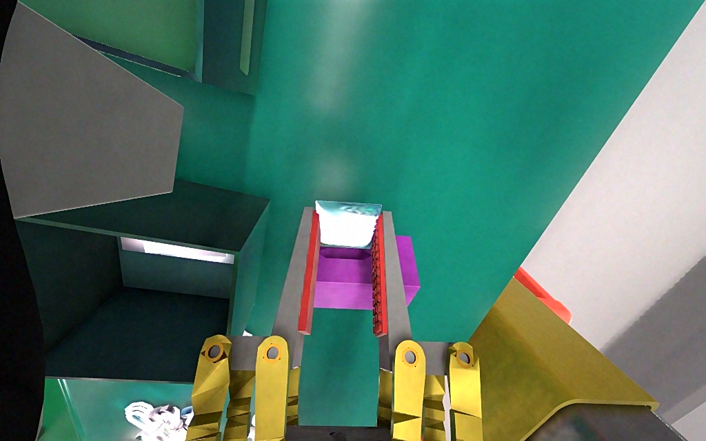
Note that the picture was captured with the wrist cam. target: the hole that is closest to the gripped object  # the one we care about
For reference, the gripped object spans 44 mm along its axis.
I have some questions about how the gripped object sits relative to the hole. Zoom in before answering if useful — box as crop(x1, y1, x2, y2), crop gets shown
crop(280, 180, 380, 280)
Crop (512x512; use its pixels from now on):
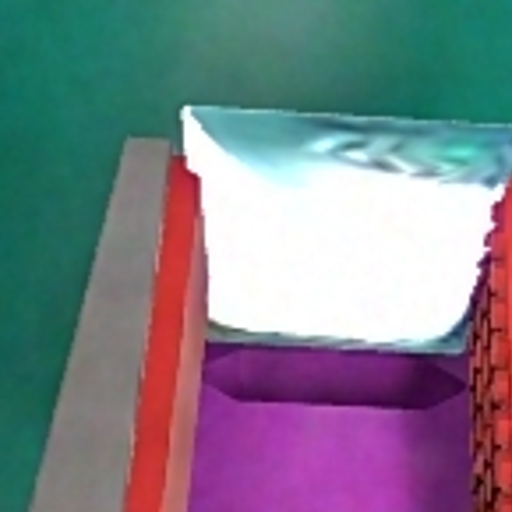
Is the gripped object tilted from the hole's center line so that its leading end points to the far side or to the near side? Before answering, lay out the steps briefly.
Leading end at (334, 345)
30 mm back along its center line: (346, 205)
If it were straight, that would be at (347, 182)
The difference has a component of 21.9 px to the near side
At about 7.12 px/mm, that's 21.9 / 7.12 = 3.1 mm
Its rear end leans asin(3.1 / 30) = 6° that way, so its leading end points to the far side
=> far side
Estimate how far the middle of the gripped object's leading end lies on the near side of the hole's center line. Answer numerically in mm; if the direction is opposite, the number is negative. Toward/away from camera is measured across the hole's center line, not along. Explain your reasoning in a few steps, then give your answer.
Leading end at (334, 345), hole at (332, 379)
Gap along the axis ≈ 1.6 mm
Pushed straight in, it lands at (334, 352)
Its miss has a component of 26.8 px to the far side
Scale that way ≈ 6.77 px/mm
Offset = 26.8 / 6.77 = 4.0 mm
=> -4.0
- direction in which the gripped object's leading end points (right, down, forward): [-0.07, 0.58, 0.81]
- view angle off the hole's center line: 33 deg
